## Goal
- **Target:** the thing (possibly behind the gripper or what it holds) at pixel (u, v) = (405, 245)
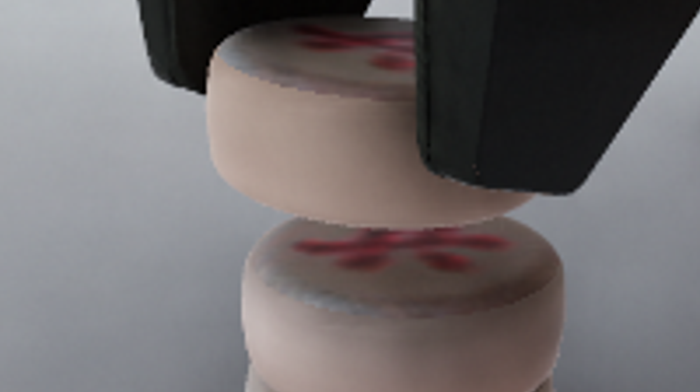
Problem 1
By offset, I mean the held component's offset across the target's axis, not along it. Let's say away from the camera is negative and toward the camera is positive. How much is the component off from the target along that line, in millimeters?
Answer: +1.7 mm

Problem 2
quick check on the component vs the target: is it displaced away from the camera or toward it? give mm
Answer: toward the camera, 1.7 mm

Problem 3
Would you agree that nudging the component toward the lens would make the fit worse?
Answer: Yes

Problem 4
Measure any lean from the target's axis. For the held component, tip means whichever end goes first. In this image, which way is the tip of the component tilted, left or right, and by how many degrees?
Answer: Left, 3 degrees

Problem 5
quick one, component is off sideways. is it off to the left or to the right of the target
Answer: to the left

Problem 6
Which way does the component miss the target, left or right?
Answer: left

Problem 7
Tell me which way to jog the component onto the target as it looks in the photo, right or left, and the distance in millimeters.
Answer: Right, 2.0 millimeters
